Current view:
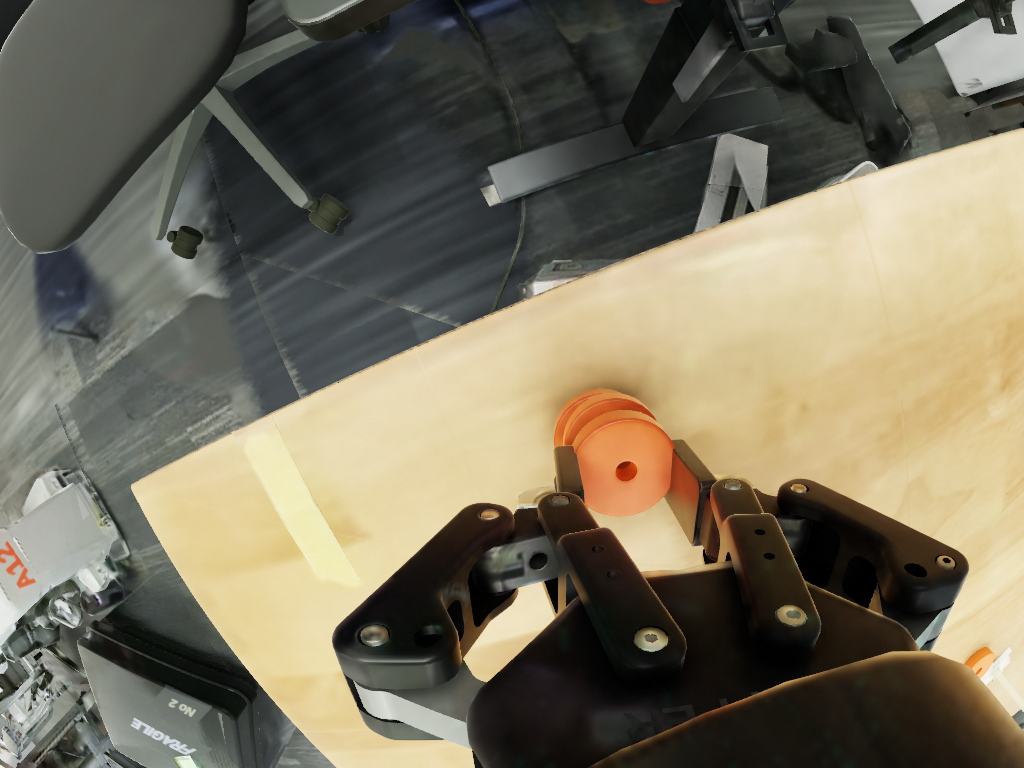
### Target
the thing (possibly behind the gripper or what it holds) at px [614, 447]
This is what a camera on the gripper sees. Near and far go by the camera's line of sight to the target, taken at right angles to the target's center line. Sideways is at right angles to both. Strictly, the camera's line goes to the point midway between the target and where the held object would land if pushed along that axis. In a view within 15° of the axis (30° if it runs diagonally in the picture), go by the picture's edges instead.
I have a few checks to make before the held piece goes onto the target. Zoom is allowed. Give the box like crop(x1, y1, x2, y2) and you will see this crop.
crop(500, 350, 690, 540)
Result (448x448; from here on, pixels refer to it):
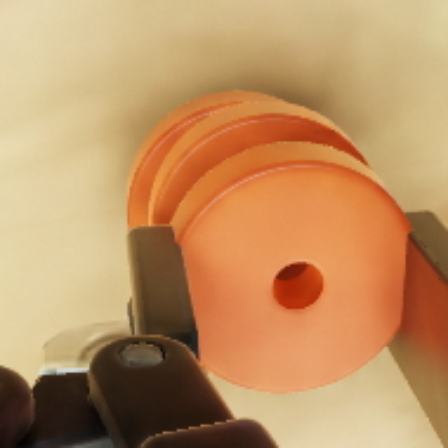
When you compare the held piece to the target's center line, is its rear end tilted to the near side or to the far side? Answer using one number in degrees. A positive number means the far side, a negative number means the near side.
3
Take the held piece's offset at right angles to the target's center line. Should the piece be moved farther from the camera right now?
No
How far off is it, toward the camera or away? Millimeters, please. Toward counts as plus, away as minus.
-2.2 mm
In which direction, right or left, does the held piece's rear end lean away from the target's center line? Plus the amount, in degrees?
Right, 1°
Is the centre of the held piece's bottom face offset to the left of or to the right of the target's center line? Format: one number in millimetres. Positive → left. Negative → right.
-0.6
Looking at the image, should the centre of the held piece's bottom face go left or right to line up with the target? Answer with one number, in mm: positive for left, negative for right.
0.6
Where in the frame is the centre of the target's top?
(269, 230)
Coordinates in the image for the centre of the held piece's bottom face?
(283, 255)
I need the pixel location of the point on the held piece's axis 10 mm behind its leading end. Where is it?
(295, 284)
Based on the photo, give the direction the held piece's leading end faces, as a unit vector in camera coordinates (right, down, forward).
[0.03, -0.26, 0.96]
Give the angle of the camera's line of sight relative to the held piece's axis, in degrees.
26°
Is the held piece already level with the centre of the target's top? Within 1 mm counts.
No
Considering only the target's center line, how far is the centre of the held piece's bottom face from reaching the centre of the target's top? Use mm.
6.1 mm
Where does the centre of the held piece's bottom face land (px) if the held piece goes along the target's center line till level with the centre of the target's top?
(277, 241)
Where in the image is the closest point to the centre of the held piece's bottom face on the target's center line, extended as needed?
(275, 244)
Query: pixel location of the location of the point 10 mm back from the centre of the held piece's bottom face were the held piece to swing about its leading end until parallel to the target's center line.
(293, 280)
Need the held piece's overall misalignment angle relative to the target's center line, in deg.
3°
